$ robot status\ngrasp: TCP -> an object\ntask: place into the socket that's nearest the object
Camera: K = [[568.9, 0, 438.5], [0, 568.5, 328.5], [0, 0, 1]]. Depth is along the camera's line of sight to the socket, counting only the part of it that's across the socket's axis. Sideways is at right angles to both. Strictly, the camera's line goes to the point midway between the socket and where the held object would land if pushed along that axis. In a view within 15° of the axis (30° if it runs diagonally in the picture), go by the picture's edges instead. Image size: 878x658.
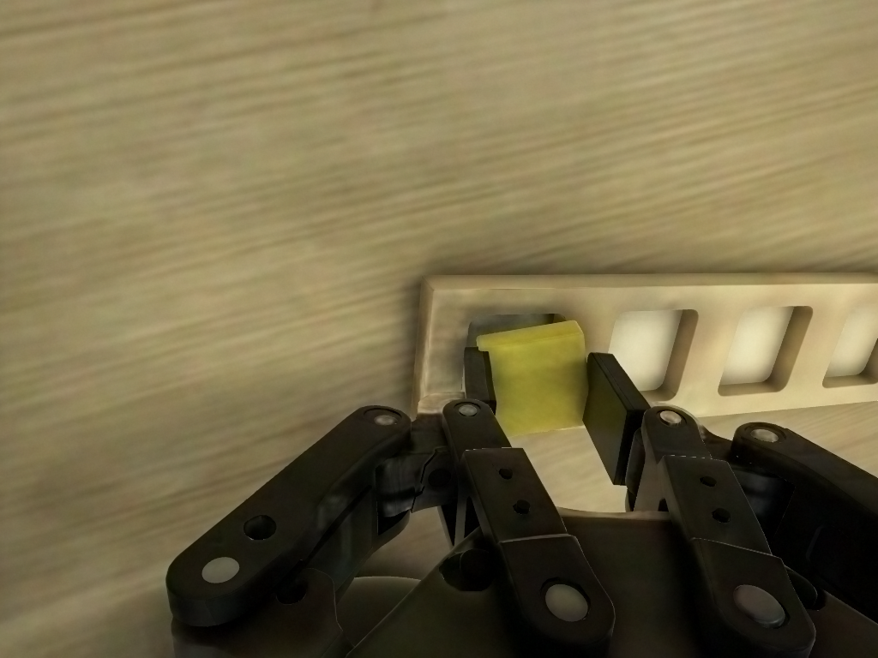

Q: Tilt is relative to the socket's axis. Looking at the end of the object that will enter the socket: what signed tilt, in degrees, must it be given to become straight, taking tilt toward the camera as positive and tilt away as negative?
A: 12°

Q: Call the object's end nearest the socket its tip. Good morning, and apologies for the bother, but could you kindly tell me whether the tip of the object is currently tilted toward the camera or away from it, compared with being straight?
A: Away

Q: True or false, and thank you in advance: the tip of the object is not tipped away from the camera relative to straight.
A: False

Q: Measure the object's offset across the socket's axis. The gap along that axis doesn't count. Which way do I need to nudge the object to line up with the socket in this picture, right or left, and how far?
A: Left, 3 mm

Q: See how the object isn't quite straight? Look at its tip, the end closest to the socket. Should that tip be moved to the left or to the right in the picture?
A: Left

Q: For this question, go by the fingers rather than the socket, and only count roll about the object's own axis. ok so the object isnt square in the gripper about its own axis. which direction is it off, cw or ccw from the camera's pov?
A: ccw

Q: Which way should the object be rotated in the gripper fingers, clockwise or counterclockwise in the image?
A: Clockwise

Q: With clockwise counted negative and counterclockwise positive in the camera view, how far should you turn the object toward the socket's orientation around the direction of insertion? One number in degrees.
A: -16°

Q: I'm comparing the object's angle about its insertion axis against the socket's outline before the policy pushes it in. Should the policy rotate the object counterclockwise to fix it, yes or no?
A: No.
